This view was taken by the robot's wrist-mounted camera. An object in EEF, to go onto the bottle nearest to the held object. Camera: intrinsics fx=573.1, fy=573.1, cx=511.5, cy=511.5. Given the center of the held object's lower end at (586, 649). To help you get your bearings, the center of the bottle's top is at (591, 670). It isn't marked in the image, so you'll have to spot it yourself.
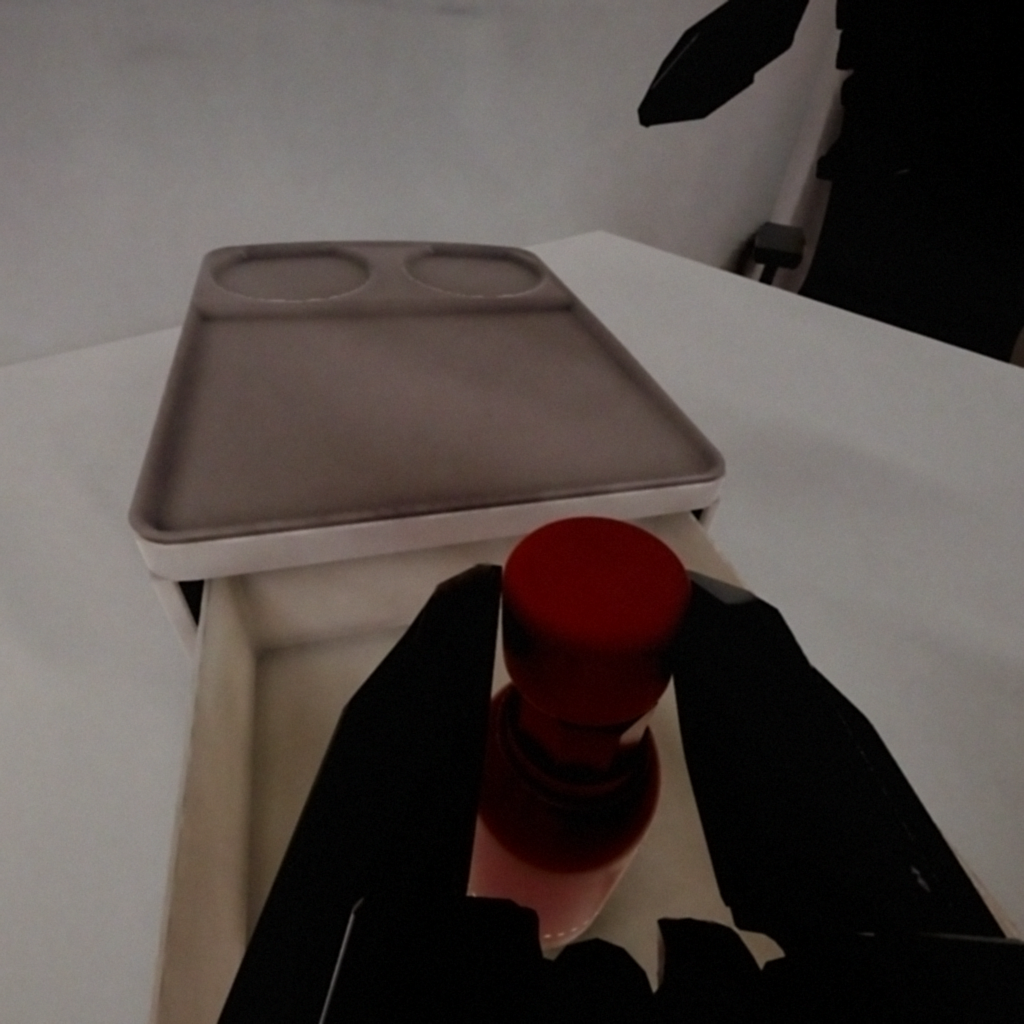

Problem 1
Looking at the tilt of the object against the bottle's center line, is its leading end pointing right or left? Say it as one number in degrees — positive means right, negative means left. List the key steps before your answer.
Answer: Leading end at (586, 649)
20 mm back along its center line: (597, 572)
If it were straight, that would be at (608, 573)
The difference has a component of 11.2 px left
At about 6.41 px/mm, that's 11.2 / 6.41 = 1.7 mm
Its top leans asin(1.7 / 20) = 5° that way, so its leading end points right
=> +5

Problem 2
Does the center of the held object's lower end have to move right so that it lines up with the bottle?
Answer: Yes

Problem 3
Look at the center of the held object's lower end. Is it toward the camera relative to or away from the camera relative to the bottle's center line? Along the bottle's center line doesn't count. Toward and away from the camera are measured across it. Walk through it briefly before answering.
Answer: Leading end at (586, 649), bottle at (591, 670)
Gap along the axis ≈ 3.4 mm
Pushed straight on, it lands at (583, 660)
Its miss has a component of 6.8 px away from the camera
Scale that way ≈ 4.48 px/mm
Offset = 6.8 / 4.48 = 1.5 mm
=> Away
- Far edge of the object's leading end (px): (604, 590)
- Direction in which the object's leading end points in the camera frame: [0.00, 0.77, 0.64]
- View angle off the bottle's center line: 36°
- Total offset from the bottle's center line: 2.5 mm
